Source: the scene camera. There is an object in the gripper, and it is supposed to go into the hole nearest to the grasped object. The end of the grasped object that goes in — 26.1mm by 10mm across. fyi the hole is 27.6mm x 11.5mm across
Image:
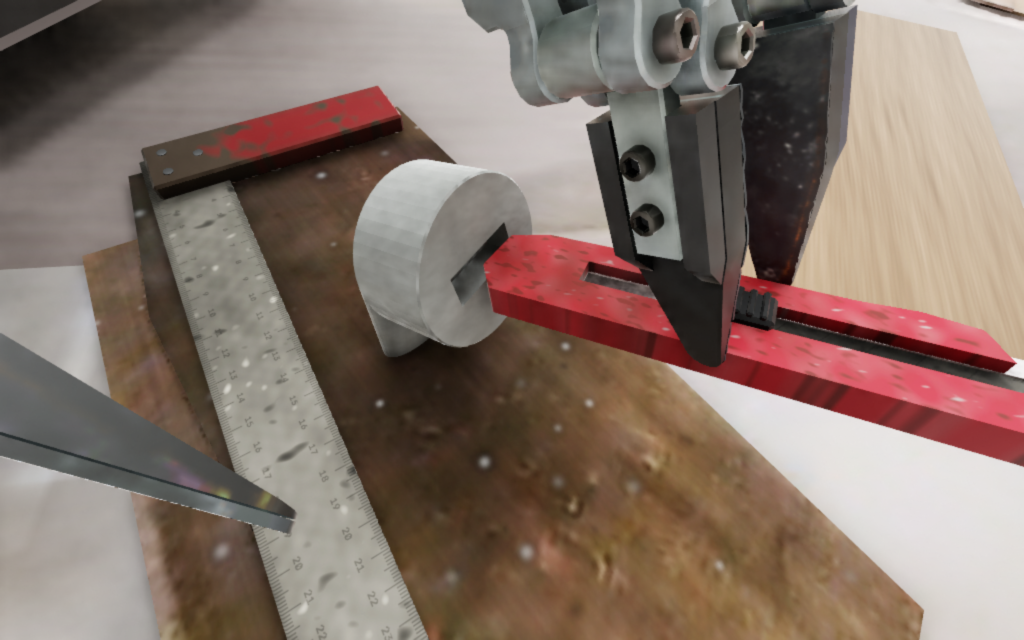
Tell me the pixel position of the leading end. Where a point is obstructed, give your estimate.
(493, 266)

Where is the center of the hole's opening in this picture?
(483, 263)

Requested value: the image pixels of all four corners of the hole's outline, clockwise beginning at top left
(504, 221), (512, 249), (462, 306), (450, 279)

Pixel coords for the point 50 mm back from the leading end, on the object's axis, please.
(659, 310)

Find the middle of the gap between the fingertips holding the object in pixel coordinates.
(742, 323)

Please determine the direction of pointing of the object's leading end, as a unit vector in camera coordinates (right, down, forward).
[-0.90, -0.27, 0.35]

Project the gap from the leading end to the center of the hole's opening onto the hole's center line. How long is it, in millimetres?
3.9 mm

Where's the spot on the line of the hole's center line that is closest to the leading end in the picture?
(493, 266)

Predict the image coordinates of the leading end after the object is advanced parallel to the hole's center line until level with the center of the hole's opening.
(483, 263)

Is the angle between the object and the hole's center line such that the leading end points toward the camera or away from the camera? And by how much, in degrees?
Toward, 10°

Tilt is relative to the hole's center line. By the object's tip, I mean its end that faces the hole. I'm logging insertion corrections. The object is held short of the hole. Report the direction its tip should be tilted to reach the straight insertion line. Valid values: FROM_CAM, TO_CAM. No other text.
FROM_CAM

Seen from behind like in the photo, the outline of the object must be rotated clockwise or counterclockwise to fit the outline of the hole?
counterclockwise

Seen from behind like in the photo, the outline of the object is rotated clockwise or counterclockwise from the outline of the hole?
clockwise

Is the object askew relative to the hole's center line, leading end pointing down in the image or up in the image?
Down
